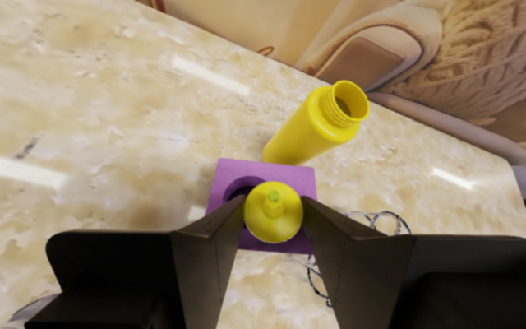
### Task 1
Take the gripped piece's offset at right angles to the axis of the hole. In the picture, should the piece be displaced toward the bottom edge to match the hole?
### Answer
No

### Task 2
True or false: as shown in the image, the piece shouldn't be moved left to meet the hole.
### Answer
False

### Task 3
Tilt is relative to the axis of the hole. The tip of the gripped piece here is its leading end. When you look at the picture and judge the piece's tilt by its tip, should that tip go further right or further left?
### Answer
The tip should go further left.

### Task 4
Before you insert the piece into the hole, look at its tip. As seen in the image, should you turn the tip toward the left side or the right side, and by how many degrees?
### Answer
The left side, 8 degrees

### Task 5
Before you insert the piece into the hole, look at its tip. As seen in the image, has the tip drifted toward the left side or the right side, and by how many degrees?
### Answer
The right side, 8 degrees
